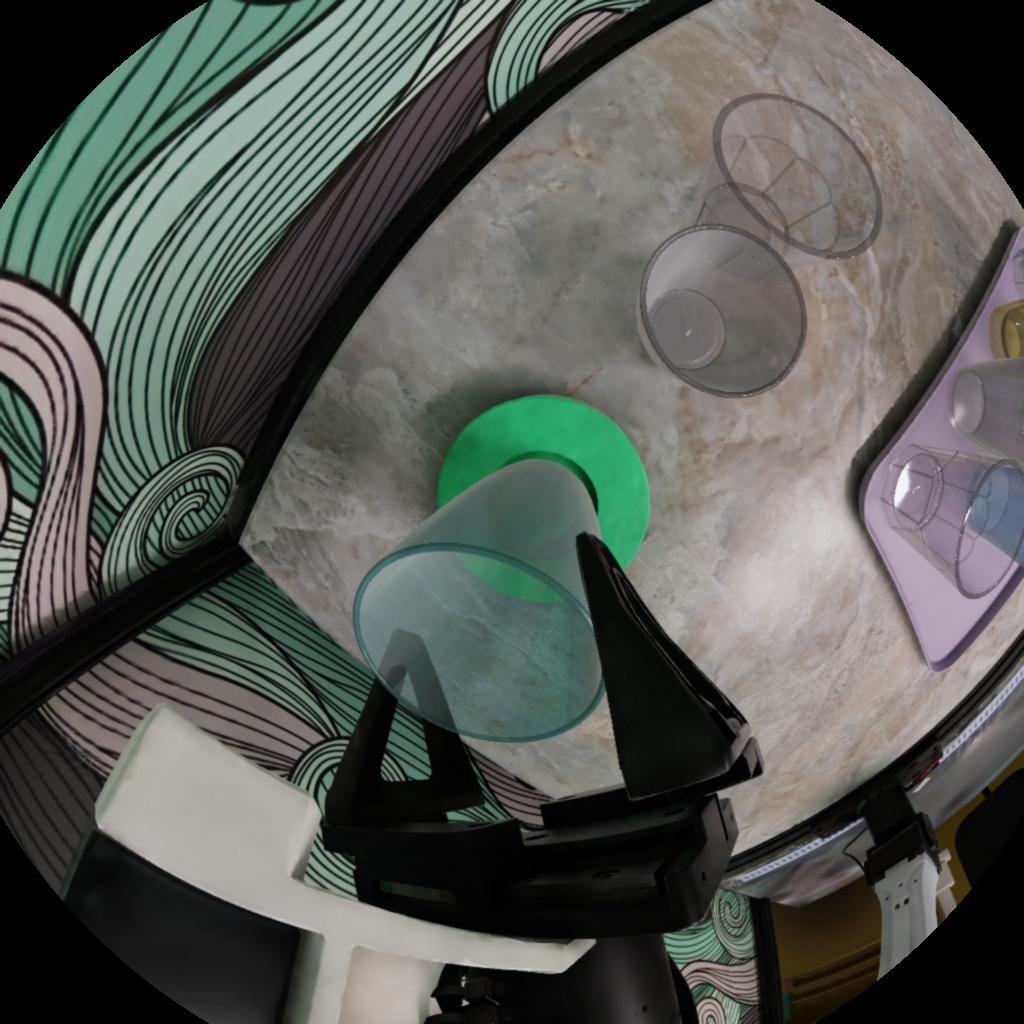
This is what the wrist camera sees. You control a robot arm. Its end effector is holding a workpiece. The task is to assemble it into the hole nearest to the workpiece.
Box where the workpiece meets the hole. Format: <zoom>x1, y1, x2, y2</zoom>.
<zoom>380, 400, 730, 750</zoom>
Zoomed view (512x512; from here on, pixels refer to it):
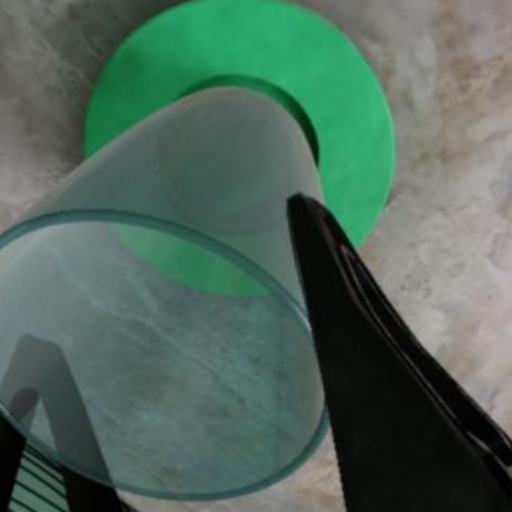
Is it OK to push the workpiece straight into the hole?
Not yet. Swing the workpiece's back end 6° closer to the camera, pivoting on its leading end. Then guide it straight in.
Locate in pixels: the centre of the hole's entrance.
(234,157)
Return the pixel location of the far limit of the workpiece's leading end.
(208,222)
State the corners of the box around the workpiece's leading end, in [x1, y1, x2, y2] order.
[157, 85, 309, 227]
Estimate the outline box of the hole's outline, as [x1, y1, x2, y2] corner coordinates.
[153, 74, 319, 233]
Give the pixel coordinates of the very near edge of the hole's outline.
(264,79)
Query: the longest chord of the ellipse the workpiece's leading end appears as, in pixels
155
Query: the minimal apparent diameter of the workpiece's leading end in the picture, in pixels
140
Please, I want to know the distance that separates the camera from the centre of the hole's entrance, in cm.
21.9 cm
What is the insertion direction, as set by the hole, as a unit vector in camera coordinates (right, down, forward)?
[0.18, -0.31, 0.93]
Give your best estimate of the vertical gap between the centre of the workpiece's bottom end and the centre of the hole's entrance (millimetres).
3.3
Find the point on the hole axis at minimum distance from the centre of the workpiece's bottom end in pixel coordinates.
(233,160)
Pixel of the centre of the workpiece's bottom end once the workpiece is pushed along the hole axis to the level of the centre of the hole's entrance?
(233,157)
